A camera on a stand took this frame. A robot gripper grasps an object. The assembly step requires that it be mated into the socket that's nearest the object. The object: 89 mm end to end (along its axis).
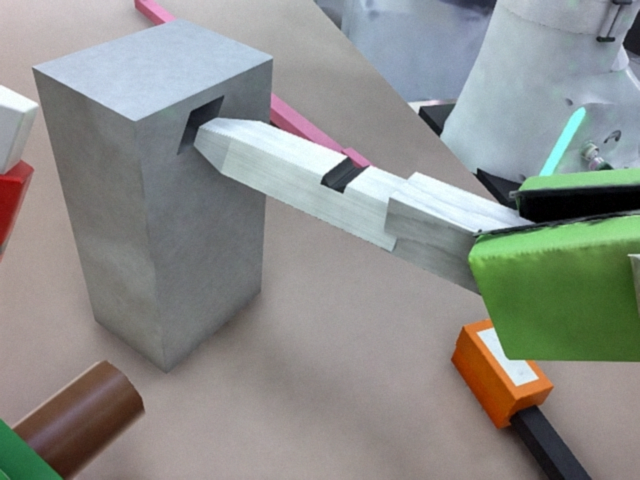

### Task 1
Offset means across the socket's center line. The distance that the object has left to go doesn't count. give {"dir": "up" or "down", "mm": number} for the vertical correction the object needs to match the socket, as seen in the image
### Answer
{"dir": "up", "mm": 1}
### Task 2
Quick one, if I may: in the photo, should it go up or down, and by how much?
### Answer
Up, 1 mm
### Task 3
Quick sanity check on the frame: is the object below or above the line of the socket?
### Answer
Below
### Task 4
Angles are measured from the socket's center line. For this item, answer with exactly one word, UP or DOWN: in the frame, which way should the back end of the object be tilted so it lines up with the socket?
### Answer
DOWN
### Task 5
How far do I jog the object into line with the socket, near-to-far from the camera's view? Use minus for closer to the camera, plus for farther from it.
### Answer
-1 mm
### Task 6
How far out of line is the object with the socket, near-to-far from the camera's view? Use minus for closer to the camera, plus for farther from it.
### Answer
+1 mm
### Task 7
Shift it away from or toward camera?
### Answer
Toward
